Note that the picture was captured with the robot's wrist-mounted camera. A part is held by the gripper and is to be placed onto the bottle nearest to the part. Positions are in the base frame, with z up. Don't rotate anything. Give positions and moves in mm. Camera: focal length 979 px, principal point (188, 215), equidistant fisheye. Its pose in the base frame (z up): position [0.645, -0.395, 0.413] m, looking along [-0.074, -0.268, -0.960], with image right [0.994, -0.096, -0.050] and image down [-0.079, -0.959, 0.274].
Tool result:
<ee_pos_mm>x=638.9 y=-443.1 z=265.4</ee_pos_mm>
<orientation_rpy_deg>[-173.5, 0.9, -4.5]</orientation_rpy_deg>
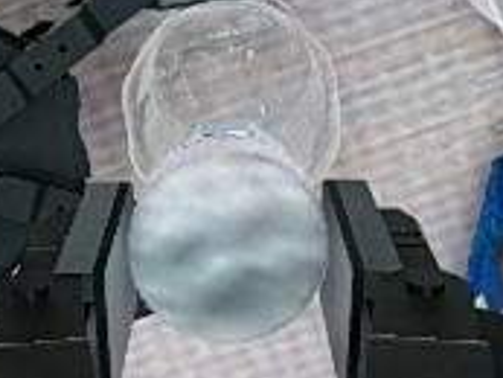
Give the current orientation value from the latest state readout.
[-173.5, 0.9, -4.5]
